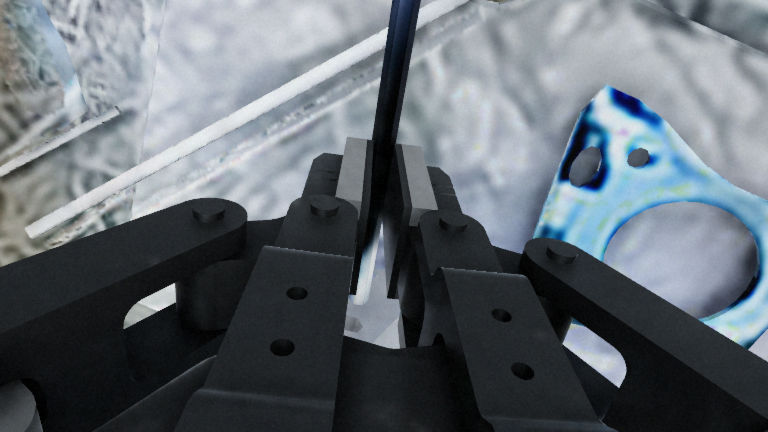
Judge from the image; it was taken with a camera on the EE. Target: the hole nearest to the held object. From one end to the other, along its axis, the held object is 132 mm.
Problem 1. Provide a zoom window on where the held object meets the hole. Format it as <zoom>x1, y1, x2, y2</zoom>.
<zoom>280, 200, 430, 350</zoom>
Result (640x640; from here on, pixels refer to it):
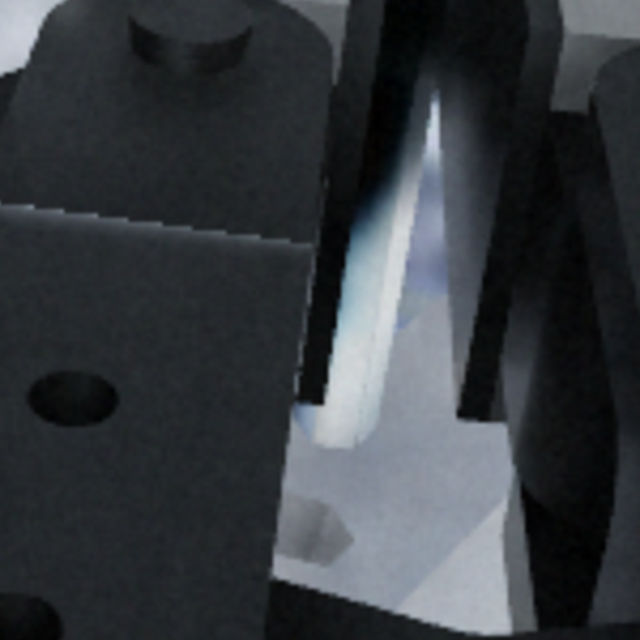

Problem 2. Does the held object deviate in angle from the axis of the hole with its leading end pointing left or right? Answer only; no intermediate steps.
right

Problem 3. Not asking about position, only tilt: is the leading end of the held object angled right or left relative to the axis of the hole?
right

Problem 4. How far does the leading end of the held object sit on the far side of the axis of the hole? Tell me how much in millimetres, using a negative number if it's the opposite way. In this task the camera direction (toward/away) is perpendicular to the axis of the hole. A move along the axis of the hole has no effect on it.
5.2

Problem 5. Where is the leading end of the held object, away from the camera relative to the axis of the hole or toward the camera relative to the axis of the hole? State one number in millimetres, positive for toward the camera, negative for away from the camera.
-5.2

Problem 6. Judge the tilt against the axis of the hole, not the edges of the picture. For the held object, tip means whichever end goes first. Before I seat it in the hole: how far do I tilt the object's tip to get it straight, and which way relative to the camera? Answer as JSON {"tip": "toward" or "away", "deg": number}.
{"tip": "toward", "deg": 5}

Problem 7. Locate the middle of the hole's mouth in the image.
x=303, y=528

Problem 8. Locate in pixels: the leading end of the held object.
x=334, y=421

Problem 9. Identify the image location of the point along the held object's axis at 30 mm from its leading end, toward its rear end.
x=390, y=74

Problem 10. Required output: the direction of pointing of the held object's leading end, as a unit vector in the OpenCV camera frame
[-0.15, 0.83, 0.55]

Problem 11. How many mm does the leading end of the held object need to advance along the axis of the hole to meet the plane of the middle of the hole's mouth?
5.6 mm

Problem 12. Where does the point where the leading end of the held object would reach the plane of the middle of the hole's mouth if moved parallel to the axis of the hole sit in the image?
x=312, y=479
